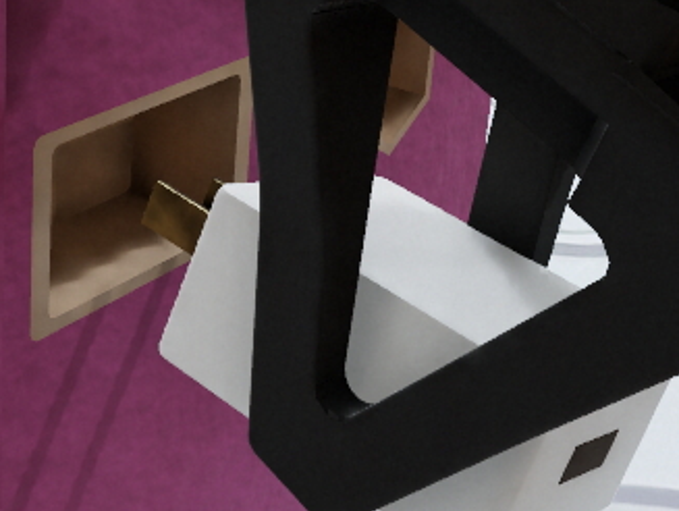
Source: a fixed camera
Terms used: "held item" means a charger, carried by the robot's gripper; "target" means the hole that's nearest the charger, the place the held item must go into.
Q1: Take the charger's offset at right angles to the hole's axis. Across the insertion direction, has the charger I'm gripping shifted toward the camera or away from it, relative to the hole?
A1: It has shifted away from the camera.
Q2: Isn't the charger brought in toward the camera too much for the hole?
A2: No
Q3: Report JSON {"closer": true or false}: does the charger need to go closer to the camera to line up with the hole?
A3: {"closer": true}
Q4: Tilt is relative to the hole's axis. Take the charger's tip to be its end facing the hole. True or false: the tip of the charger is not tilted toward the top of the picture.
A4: False
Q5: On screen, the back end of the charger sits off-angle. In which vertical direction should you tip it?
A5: Up
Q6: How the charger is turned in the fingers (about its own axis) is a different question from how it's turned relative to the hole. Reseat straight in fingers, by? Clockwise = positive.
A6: -10°
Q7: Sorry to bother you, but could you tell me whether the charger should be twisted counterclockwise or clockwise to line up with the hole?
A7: Counterclockwise
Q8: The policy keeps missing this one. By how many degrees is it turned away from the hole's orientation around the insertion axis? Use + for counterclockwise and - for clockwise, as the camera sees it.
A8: -15°
